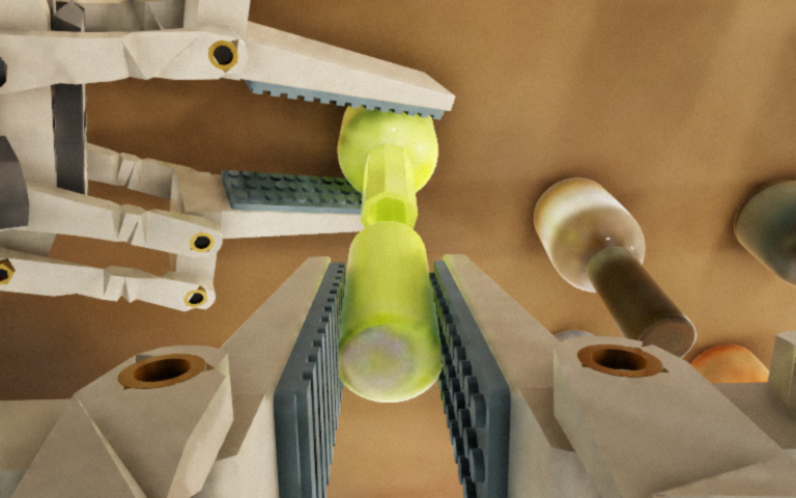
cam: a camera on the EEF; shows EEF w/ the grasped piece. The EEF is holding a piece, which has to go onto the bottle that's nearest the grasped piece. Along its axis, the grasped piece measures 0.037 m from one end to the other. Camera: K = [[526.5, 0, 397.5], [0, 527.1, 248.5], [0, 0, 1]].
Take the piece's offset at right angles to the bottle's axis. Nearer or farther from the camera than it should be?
farther
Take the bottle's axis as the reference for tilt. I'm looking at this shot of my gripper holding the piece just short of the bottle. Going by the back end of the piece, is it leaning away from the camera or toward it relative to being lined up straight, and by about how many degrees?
Toward the camera, 2.1°
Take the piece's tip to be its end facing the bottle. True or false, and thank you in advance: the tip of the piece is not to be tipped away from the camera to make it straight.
True
